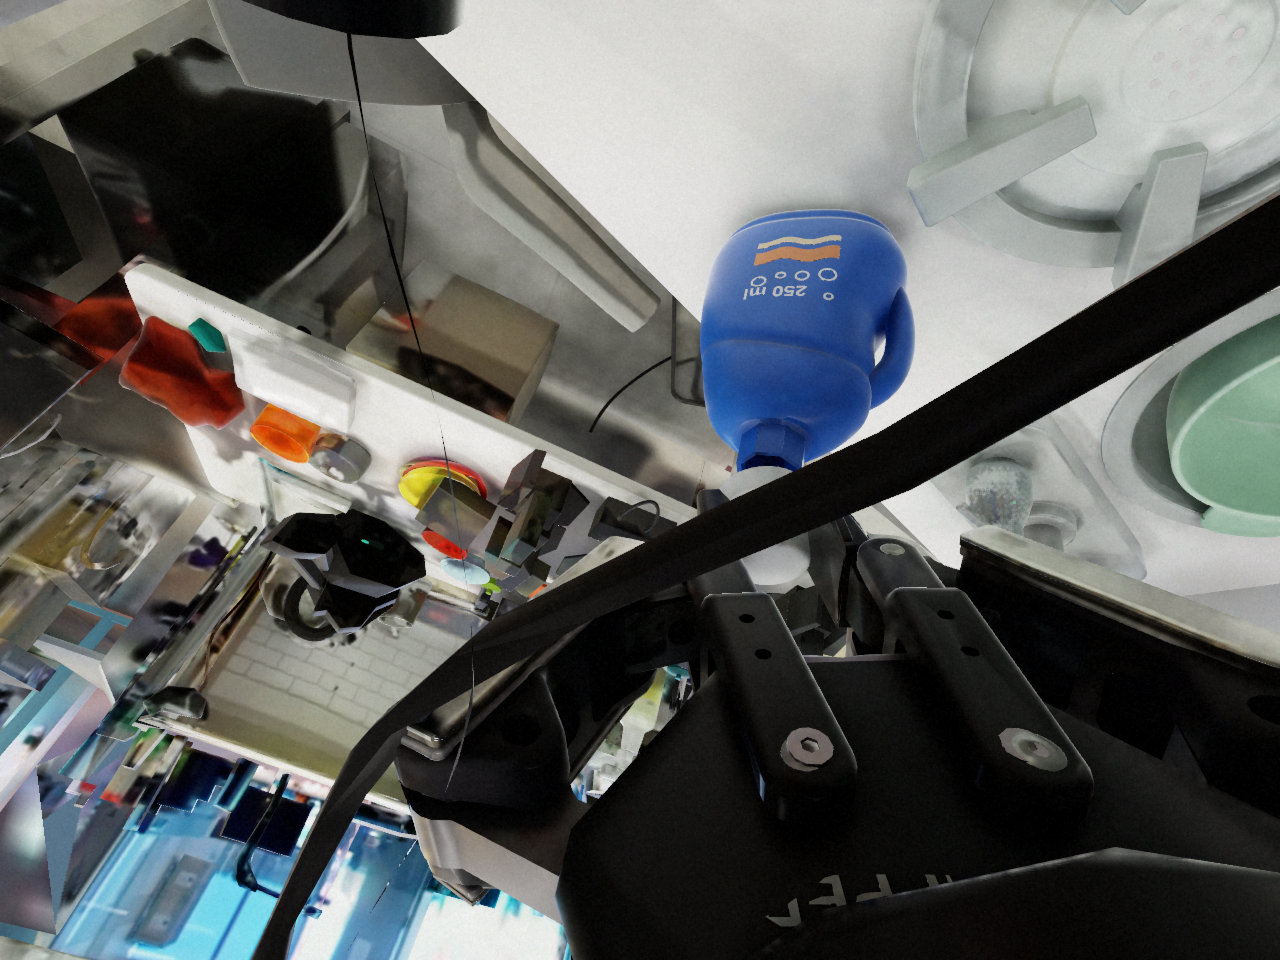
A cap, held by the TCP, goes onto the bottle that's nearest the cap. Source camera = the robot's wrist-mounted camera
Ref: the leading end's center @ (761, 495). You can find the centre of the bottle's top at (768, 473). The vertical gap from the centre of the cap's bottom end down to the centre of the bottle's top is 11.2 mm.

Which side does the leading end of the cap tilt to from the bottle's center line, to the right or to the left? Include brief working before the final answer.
Leading end at (761, 495)
20 mm back along its center line: (771, 555)
If it were straight, that would be at (751, 556)
The difference has a component of 19.4 px to the right
At about 3.97 px/mm, that's 19.4 / 3.97 = 4.9 mm
Its back end leans asin(4.9 / 20) = 14° that way, so its leading end points to the left
=> left

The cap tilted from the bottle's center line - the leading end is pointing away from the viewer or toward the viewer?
away

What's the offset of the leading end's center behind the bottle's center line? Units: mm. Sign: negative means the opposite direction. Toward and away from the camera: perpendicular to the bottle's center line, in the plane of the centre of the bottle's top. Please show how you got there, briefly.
Leading end at (761, 495), bottle at (768, 473)
Gap along the axis ≈ 11.2 mm
Pushed straight on, it lands at (766, 464)
Its miss has a component of 8.7 px toward the viewer
Scale that way ≈ 2.16 px/mm
Offset = 8.7 / 2.16 = 4.0 mm
=> -4.0

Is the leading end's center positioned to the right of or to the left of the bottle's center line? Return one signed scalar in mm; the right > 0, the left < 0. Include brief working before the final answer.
Leading end at (761, 495), bottle at (768, 473)
Gap along the axis ≈ 11.2 mm
Pushed straight on, it lands at (766, 464)
Its miss has a component of 3.5 px to the left
Scale that way ≈ 3.51 px/mm
Offset = 3.5 / 3.51 = 1.0 mm
=> -1.0
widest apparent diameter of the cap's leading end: 91 px
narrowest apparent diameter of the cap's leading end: 57 px
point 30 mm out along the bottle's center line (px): (755, 560)
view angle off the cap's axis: 51 degrees
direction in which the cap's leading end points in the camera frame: [0.00, -0.76, 0.65]
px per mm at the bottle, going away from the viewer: 2.1
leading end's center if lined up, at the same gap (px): (764, 503)
